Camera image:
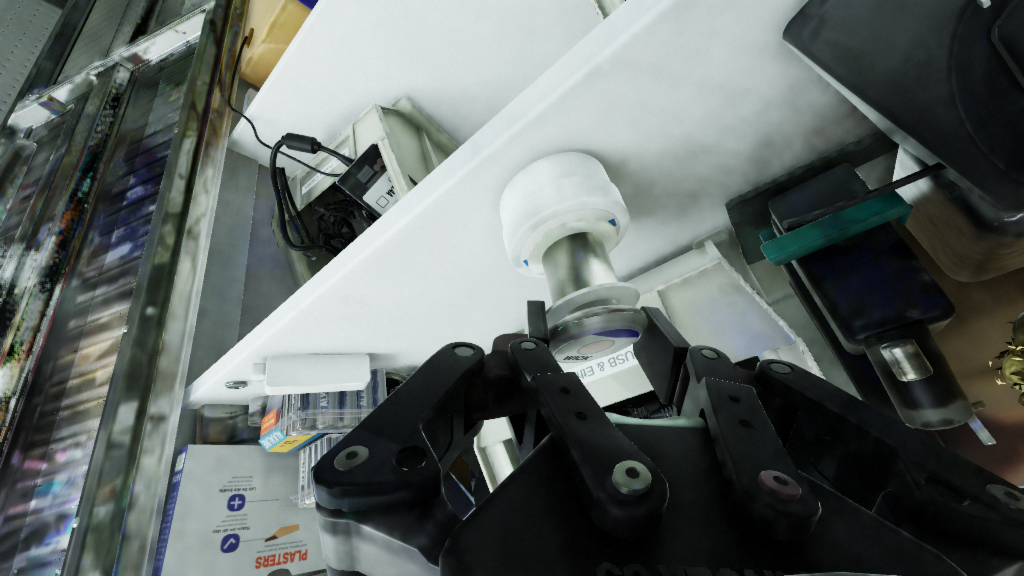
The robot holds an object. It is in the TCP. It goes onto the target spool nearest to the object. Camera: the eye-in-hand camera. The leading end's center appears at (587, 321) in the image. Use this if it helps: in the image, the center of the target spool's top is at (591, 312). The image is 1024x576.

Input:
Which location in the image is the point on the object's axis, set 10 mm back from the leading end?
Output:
(594, 344)
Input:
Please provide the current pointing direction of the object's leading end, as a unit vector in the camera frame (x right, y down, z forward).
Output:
[-0.20, -0.87, 0.46]
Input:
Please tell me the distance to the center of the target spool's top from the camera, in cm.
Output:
17.3 cm
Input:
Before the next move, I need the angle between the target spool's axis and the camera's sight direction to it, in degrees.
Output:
69.1 deg
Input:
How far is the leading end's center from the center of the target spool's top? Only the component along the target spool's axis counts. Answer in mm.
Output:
5.3 mm
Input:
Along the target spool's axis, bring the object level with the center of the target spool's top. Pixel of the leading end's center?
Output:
(583, 309)
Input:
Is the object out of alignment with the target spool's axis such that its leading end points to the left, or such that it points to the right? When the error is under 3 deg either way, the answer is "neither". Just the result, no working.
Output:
neither
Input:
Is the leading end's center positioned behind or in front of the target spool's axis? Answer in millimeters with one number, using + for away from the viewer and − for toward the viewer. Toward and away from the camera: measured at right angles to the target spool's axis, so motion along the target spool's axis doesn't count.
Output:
-6.0
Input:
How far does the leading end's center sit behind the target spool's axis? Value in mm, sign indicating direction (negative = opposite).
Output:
-6.0
